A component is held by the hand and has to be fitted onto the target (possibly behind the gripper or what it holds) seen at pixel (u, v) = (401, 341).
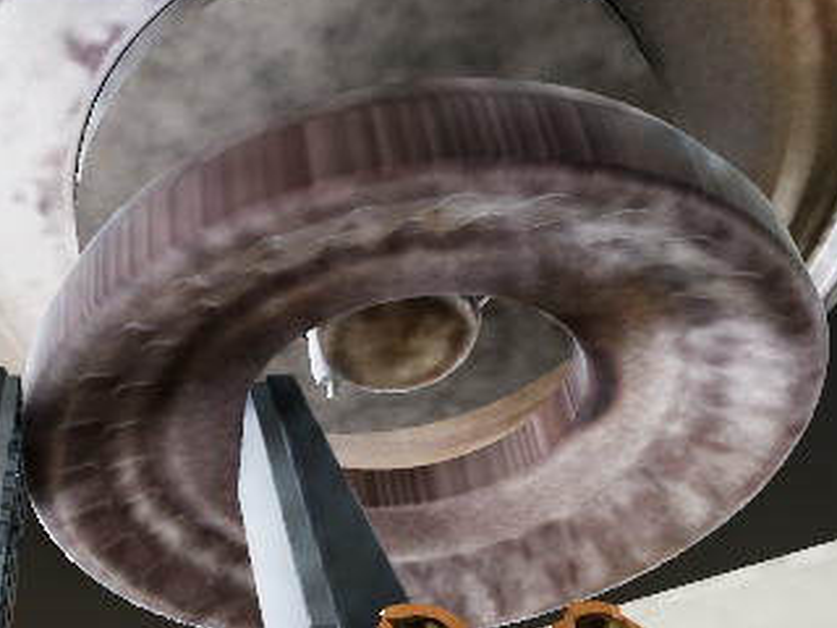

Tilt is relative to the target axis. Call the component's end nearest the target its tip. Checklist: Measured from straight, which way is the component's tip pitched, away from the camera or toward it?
The tip is pitched 5° toward the camera.
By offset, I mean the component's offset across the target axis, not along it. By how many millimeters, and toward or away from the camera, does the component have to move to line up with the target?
2.5 mm away from the camera.
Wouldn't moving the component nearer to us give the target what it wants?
No
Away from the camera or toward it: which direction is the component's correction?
Away from the camera.
